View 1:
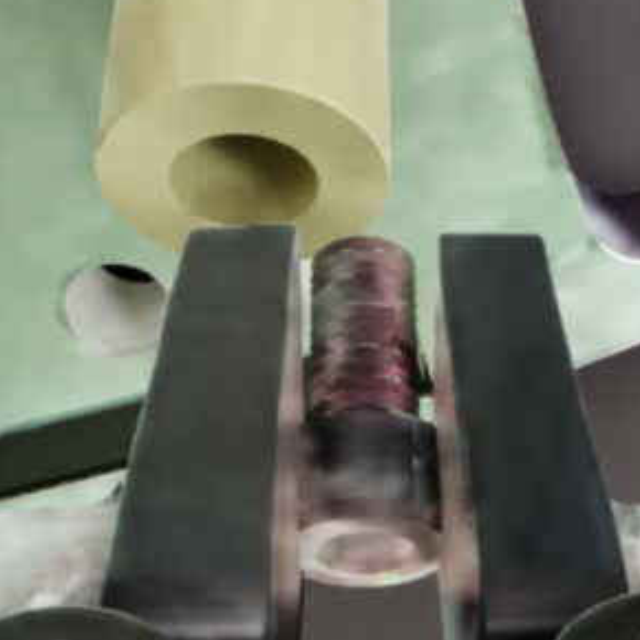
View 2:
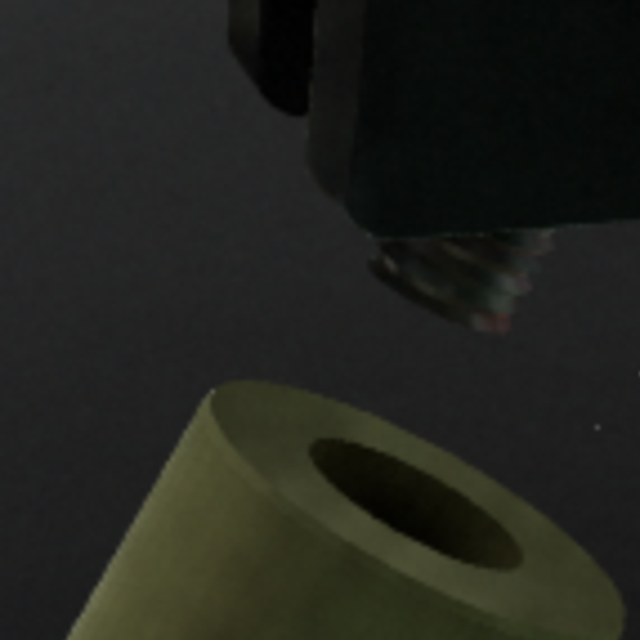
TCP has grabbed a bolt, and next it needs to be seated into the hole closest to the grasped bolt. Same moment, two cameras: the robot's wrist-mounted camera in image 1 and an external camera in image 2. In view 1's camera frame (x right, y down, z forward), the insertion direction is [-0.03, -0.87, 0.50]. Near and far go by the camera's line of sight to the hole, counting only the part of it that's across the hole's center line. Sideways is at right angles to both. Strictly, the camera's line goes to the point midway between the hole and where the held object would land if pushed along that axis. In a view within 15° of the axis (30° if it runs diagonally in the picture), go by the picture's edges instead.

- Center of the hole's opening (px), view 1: [244, 183]
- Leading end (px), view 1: [363, 268]
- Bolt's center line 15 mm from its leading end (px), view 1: [364, 440]
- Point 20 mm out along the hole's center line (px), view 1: [232, 406]
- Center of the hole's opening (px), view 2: [415, 503]
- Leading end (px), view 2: [437, 294]
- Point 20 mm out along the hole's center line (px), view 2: [620, 162]
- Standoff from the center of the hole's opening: 8 mm
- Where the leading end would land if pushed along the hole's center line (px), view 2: [362, 422]
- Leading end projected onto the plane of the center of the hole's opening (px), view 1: [362, 185]

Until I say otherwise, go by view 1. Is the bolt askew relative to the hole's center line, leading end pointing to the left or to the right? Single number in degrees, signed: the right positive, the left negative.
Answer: 0

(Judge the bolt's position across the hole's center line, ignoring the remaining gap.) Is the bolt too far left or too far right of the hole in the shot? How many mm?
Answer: Right, 9 mm

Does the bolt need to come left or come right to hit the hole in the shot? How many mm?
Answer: Left, 9 mm

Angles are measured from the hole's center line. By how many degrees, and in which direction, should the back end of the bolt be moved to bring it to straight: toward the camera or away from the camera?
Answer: 2°, away from the camera

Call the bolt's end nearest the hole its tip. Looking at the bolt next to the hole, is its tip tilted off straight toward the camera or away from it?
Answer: Its tip is tilted off away from the camera.
